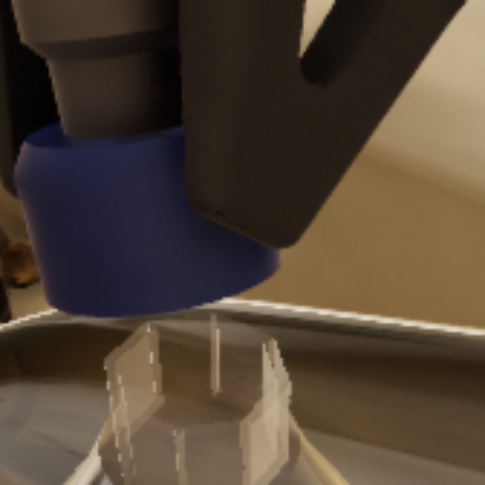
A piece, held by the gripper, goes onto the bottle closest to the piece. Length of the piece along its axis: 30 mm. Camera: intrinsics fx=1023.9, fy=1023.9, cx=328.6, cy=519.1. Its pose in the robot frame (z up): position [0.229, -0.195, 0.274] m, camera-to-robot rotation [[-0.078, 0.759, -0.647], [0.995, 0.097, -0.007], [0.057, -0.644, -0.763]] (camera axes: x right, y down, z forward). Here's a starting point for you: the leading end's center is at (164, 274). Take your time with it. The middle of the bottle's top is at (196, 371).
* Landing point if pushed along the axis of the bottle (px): (168, 329)
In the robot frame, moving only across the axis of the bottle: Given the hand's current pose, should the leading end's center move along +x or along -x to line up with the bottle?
+x
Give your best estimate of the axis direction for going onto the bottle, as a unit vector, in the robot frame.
[0.00, 0.00, -1.00]
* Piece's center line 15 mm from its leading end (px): (136, 133)
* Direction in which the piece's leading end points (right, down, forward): [0.11, 0.85, 0.51]
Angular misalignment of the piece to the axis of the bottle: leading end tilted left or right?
Right
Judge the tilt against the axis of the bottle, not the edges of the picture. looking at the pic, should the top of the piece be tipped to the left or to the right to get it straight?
right
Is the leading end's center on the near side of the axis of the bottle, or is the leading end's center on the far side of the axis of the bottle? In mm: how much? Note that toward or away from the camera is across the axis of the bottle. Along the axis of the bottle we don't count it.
7.4 mm to the far side
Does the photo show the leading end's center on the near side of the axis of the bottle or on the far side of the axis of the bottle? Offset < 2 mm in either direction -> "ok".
Far side
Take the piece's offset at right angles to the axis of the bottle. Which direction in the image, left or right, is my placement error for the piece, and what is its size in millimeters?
Left, 2.8 mm
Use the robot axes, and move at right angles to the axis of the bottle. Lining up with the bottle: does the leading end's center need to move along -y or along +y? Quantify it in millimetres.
4.4 mm +y
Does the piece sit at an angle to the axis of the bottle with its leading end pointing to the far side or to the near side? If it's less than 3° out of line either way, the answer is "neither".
Near side
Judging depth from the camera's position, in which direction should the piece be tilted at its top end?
Toward the camera's position
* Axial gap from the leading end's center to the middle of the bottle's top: 7.9 mm
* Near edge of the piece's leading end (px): (159, 313)
